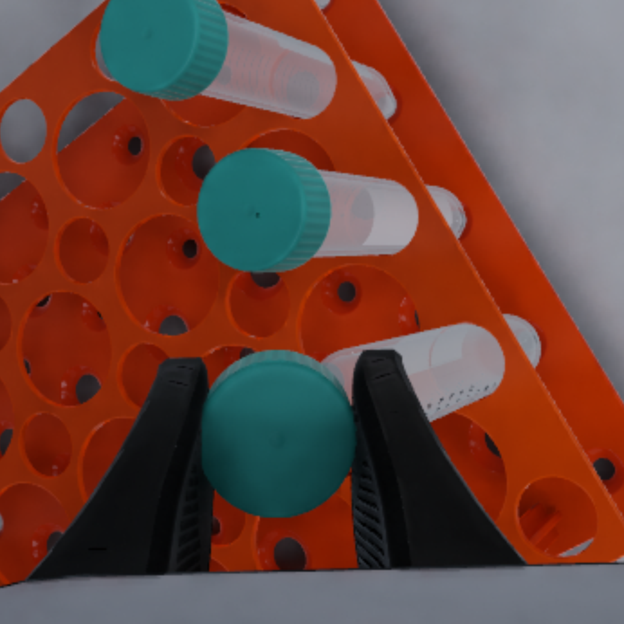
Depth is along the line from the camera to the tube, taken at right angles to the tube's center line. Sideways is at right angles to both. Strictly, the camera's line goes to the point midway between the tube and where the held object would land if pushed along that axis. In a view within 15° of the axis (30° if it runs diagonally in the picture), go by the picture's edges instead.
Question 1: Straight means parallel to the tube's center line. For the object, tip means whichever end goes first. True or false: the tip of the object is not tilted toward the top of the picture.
False

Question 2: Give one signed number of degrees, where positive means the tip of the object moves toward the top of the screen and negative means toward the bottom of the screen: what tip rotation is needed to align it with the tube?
-9.7

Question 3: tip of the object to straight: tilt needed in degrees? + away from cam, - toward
-25.2°

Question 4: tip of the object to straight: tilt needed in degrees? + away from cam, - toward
-25.2°
